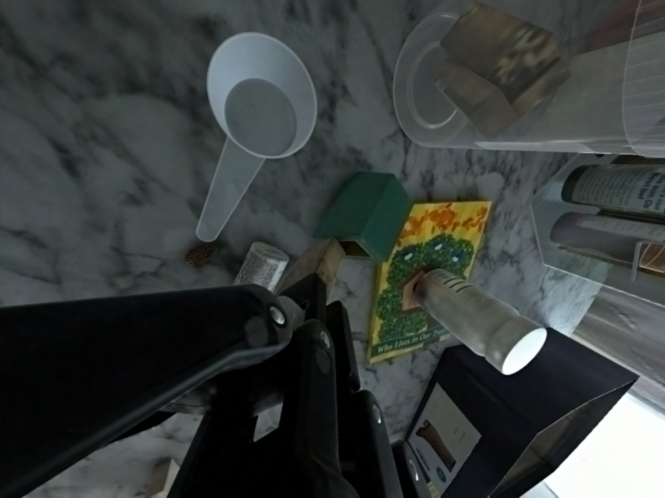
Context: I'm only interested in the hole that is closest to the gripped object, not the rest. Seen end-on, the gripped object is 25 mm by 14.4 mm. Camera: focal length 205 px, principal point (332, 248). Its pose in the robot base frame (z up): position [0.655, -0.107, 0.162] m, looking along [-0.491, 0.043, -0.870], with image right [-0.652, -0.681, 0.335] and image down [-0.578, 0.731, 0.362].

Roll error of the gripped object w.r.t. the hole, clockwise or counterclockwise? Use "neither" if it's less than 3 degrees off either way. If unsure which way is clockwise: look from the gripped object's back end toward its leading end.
neither
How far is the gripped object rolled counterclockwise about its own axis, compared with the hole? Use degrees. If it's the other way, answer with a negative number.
0
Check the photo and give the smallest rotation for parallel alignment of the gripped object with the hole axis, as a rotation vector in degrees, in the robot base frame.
[-29, -6, 13]
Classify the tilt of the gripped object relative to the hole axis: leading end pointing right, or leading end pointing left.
left
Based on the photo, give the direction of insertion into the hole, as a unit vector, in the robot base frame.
[0.00, -0.91, -0.42]
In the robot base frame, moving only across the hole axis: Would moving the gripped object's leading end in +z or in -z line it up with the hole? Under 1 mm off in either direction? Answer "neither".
+z
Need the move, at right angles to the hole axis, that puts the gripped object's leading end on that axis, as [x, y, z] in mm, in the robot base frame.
[-9.7, -3.8, 8.0]
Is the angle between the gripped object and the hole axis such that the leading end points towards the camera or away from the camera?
away
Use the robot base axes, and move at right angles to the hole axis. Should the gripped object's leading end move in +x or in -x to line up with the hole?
-x
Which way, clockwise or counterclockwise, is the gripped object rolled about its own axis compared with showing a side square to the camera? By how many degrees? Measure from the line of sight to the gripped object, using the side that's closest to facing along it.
32 degrees clockwise
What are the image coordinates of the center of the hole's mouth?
(348, 248)
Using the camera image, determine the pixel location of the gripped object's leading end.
(324, 250)
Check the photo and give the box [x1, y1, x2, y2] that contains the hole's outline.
[328, 240, 371, 257]
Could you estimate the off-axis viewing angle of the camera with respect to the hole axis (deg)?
68
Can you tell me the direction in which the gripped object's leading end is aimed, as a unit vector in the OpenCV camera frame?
[0.27, -0.57, 0.78]
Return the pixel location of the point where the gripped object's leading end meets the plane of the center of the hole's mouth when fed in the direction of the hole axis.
(331, 240)
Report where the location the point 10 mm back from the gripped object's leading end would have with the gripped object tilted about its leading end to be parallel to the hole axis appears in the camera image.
(317, 263)
